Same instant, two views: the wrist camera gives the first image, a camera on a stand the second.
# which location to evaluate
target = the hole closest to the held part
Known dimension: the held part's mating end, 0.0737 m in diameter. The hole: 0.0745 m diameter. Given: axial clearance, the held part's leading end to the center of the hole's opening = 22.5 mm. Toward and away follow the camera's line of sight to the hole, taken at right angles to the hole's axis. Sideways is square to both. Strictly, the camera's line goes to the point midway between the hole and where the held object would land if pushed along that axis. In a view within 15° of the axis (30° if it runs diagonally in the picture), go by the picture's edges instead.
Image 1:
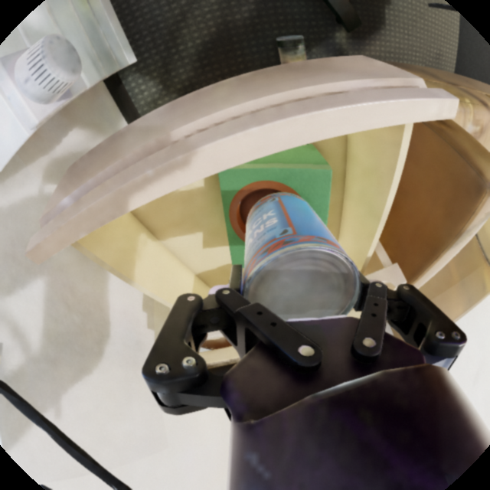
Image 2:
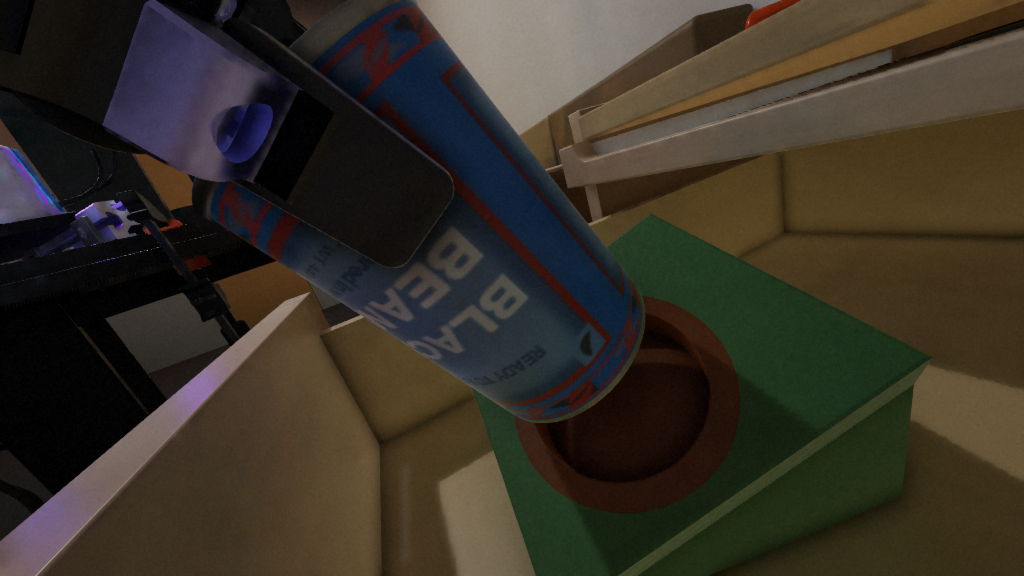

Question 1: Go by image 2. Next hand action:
Swing the held part's tail end 7° right and 11° closer to the camera, pivoting on its leading end. Shift the held part 3.9 mm right and 16.7 mm closer to the camera. Then slide it straight in.
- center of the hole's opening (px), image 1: (268, 218)
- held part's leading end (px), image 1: (281, 226)
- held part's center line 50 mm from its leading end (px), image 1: (288, 249)
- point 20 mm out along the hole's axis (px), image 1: (265, 227)
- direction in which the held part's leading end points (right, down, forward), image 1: [0.02, -0.47, 0.88]
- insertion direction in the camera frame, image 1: [0.20, -0.58, 0.79]
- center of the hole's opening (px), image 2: (608, 382)
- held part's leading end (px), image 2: (561, 337)
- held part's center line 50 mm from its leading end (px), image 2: (479, 261)
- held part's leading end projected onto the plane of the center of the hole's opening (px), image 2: (580, 361)
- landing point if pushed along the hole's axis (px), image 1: (282, 216)
